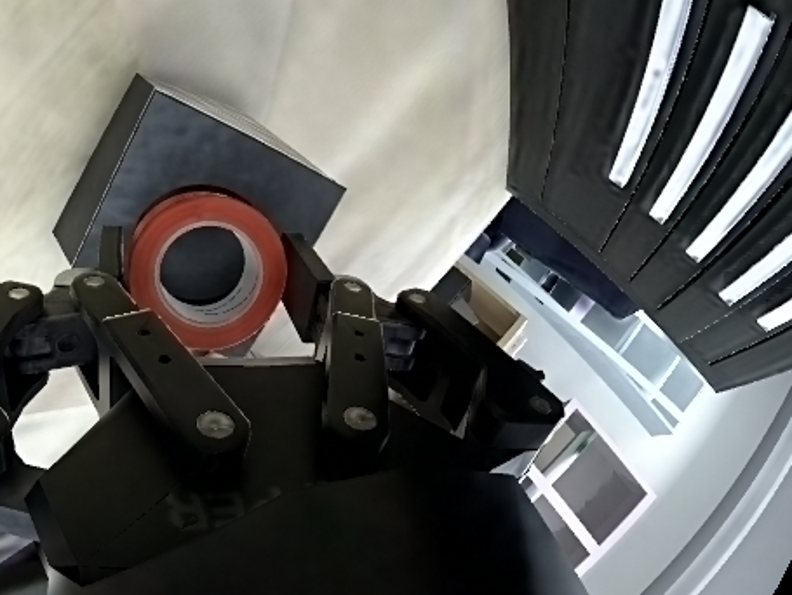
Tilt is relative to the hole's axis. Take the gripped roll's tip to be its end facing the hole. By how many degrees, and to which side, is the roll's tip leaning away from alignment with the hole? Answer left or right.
6 degrees, left
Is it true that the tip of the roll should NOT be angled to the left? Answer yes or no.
yes
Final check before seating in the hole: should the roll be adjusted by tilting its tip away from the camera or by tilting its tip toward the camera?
It should be adjusted by tilting its tip 9° toward the camera.
